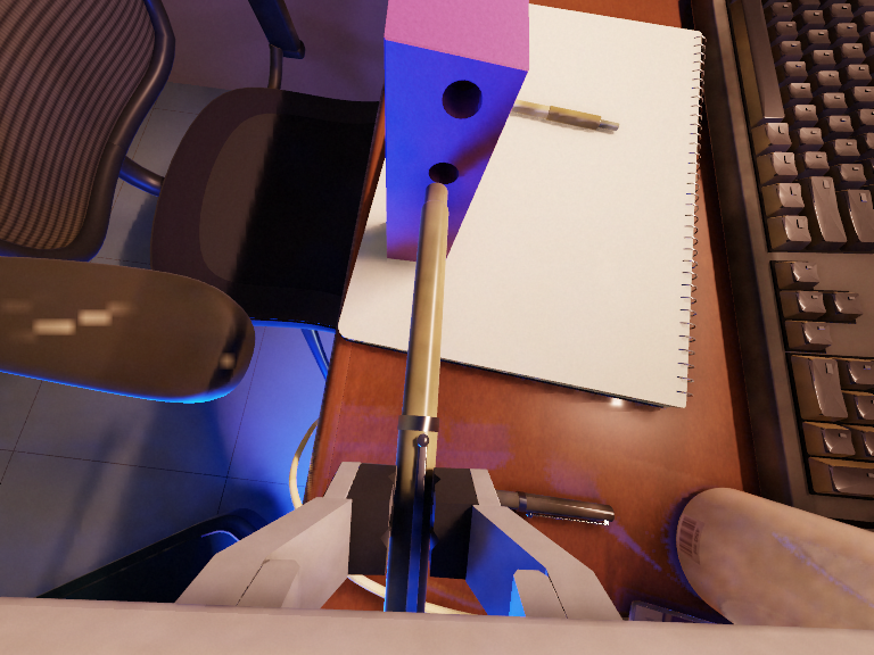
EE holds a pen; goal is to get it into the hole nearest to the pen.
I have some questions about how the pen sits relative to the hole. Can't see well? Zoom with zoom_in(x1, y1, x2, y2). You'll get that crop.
zoom_in(340, 150, 490, 300)
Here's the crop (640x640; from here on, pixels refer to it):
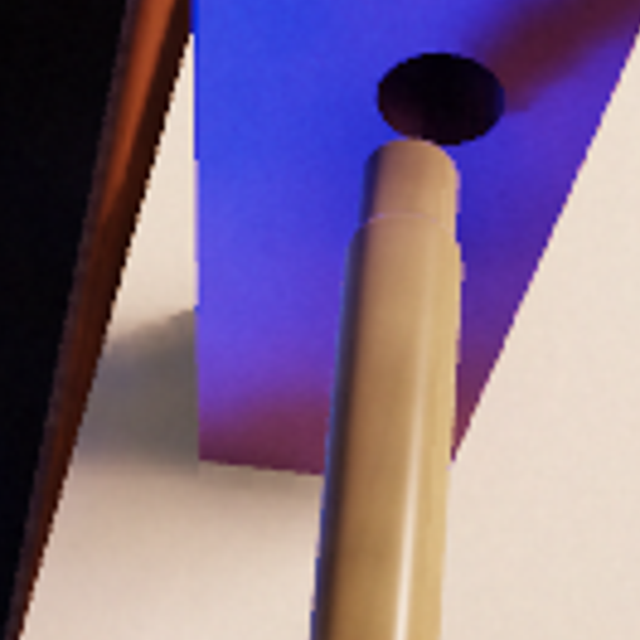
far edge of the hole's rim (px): (437, 146)
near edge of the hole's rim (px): (444, 52)
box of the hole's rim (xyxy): [375, 52, 505, 146]
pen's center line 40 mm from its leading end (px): (380, 555)
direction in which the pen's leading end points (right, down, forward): [0.06, -0.94, 0.34]
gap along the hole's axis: 4.5 mm
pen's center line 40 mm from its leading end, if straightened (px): (382, 579)
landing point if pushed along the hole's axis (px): (412, 130)
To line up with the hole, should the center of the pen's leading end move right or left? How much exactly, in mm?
right, 2.4 mm
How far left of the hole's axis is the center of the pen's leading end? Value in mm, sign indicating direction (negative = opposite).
2.4
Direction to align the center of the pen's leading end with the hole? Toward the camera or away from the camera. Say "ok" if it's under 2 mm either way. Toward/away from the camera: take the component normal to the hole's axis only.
toward
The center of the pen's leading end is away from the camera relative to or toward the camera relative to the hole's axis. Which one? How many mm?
away, 4.0 mm
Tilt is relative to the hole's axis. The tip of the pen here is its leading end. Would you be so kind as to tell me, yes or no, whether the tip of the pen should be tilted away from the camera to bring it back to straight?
No
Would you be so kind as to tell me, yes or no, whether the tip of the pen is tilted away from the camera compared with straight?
Yes
